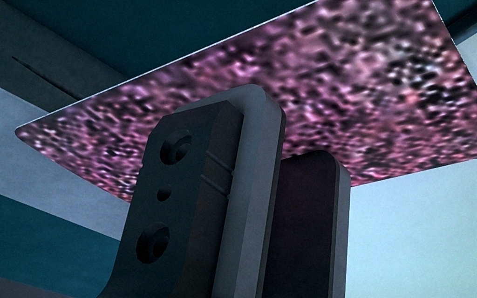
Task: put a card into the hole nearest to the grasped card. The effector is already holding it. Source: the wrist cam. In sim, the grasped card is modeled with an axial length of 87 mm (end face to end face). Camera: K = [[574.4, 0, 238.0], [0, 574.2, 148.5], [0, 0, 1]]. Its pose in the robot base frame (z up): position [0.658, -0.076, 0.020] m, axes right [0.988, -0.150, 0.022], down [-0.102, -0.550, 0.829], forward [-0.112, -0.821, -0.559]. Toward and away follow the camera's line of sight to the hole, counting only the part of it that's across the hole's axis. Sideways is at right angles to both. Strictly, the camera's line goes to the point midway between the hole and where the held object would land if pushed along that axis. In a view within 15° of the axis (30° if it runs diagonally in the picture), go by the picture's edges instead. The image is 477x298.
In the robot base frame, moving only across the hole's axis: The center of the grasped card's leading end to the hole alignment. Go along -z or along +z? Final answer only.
-z
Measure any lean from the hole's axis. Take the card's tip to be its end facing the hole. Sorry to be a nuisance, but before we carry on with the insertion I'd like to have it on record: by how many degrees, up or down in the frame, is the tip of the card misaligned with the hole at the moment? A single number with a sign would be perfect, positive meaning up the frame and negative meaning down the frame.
+9°
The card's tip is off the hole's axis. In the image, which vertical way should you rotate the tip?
Down
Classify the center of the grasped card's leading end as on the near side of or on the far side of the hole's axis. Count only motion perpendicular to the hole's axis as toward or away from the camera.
near side
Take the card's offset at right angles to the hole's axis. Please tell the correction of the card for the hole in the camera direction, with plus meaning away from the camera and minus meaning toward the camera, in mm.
+18.9 mm
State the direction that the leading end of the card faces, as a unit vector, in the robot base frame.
[-0.89, -0.44, -0.11]
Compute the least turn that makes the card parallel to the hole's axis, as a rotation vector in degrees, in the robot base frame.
[-3, 5, 7]
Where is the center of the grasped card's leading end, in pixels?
(106, 187)
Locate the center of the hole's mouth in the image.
(107, 113)
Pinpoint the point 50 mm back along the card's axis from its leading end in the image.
(280, 135)
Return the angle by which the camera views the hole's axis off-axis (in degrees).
48 degrees
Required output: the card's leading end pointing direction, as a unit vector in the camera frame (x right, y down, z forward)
[-0.82, 0.24, 0.52]
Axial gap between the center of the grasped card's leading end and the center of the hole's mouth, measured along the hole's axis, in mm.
3.7 mm
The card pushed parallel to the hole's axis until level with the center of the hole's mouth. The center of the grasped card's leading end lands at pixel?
(97, 192)
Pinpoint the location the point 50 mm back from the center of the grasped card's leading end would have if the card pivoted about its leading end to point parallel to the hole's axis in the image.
(263, 99)
